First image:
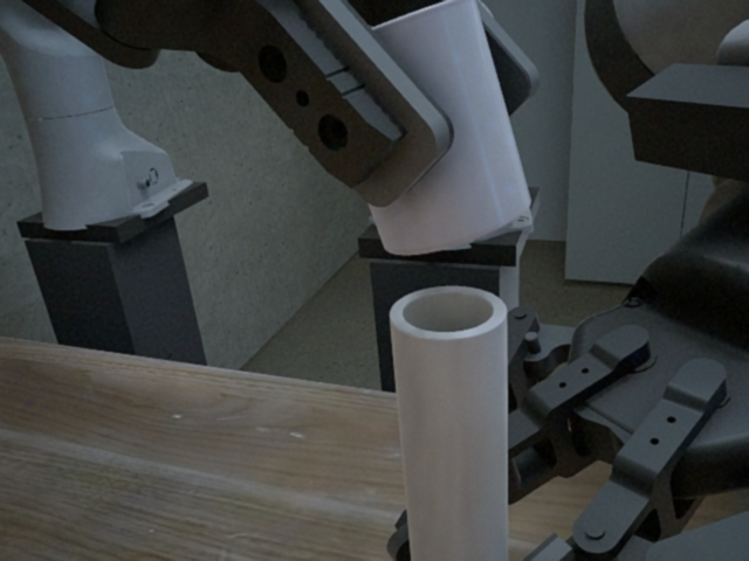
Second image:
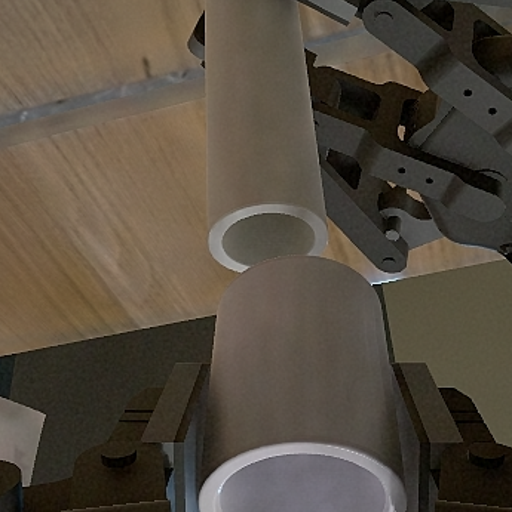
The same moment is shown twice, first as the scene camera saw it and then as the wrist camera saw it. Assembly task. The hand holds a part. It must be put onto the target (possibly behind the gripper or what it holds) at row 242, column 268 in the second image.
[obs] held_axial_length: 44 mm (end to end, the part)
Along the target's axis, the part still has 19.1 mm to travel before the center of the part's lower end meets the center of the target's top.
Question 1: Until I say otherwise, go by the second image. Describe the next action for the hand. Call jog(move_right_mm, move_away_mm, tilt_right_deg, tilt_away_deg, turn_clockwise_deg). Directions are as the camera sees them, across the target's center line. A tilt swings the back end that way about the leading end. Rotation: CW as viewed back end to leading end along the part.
jog(-5.3, -0.2, 3, 15, 0)
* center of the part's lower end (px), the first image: (456, 224)
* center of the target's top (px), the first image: (447, 309)
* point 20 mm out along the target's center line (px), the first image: (444, 227)
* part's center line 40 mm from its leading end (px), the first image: (398, 43)
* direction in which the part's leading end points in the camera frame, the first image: [0.33, 0.89, 0.30]
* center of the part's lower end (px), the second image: (299, 316)
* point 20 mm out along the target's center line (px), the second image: (273, 321)
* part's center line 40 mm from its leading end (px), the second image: (302, 487)
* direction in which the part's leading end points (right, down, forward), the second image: [0.00, -0.58, 0.81]
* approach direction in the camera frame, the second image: [-0.07, -0.77, 0.63]
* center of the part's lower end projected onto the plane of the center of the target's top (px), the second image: (292, 241)
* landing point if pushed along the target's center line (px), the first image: (458, 300)
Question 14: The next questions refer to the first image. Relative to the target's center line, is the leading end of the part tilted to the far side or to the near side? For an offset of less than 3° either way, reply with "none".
near side
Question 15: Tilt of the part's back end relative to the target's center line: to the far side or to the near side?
far side
